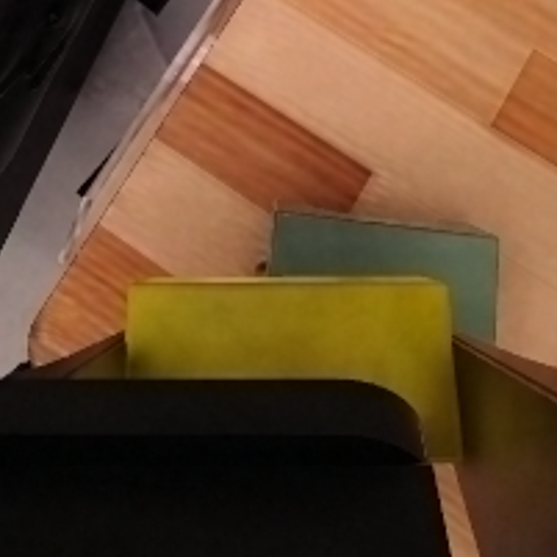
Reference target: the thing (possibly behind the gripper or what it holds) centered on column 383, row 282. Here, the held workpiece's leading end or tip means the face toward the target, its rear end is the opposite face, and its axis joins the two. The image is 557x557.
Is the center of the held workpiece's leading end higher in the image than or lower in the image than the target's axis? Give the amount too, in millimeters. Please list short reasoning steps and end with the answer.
Leading end at (286, 349), target at (383, 282)
Gap along the axis ≈ 33.8 mm
Pushed straight on, it lands at (282, 308)
Its miss has a component of 26.6 px down in the image
Scale that way ≈ 4.09 px/mm
Offset = 26.6 / 4.09 = 6.5 mm
Final answer: Lower, 6.5 mm
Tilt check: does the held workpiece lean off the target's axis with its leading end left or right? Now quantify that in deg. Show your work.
Leading end at (286, 349)
20 mm back along its center line: (288, 363)
If it were straight, that would be at (289, 382)
The difference has a component of 1.4 px left
At about 5.29 px/mm, that's 1.4 / 5.29 = 0.3 mm
Its rear end leans asin(0.3 / 20) = 1° that way, so its leading end points right
Final answer: Right, 1°
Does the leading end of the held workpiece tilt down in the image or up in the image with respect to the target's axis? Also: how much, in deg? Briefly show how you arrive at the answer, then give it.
Leading end at (286, 349)
20 mm back along its center line: (288, 363)
If it were straight, that would be at (289, 382)
The difference has a component of 18.7 px up in the image
At about 5.81 px/mm, that's 18.7 / 5.81 = 3.2 mm
Its rear end leans asin(3.2 / 20) = 9° that way, so its leading end points down in the image
Final answer: Down, 9°
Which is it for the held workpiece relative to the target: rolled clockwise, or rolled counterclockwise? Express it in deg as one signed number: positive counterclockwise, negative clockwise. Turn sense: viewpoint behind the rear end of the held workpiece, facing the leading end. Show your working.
Across its leading end, its midline runs from (148, 349) to (426, 348)
Matched to the target, that would run from (149, 330) to (427, 368)
So it's rolled about 7° counterclockwise
Final answer: 7
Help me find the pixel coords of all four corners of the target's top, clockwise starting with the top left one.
(274, 208), (502, 236), (497, 359), (261, 329)
